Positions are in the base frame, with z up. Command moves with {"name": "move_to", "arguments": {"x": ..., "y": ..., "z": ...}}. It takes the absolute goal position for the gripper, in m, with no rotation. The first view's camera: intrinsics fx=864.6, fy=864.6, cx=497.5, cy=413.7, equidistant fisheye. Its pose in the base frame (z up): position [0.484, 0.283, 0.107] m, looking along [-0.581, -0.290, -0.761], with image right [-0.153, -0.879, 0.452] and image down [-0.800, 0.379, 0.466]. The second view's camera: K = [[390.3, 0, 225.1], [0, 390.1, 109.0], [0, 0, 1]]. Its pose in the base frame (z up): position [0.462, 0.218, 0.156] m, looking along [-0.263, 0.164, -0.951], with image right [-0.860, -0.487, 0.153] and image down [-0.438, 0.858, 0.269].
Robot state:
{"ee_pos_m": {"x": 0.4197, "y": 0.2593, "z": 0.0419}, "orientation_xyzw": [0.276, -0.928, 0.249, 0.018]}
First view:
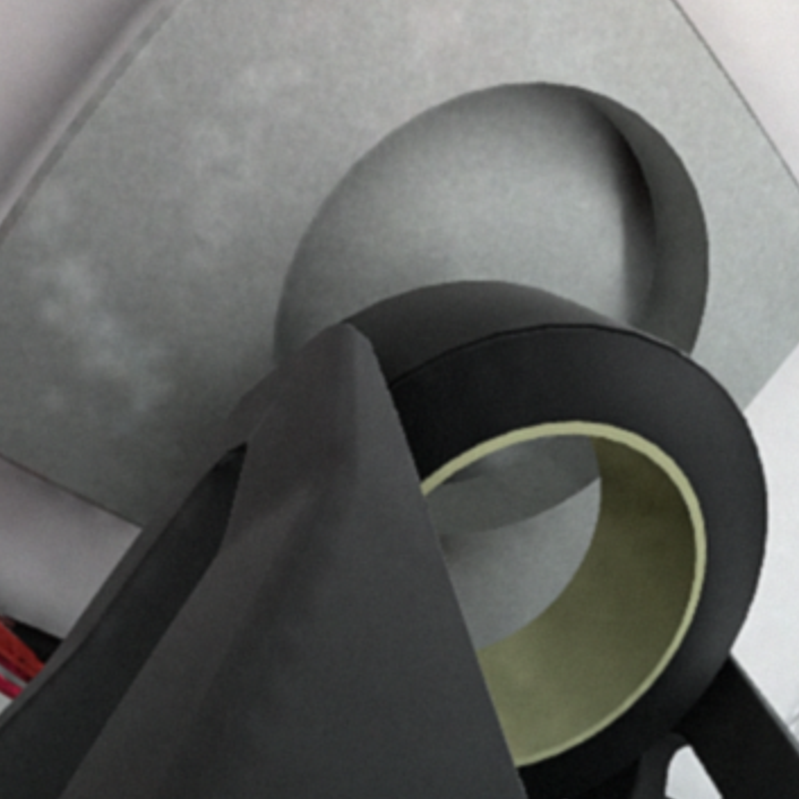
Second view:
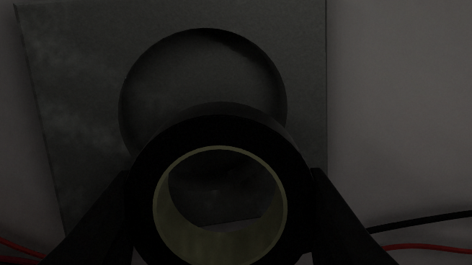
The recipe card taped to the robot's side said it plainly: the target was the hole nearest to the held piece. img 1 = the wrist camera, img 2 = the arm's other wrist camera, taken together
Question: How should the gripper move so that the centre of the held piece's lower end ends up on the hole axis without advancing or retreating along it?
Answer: {"name": "move_to", "arguments": {"x": 0.4337, "y": 0.2429, "z": 0.0419}}
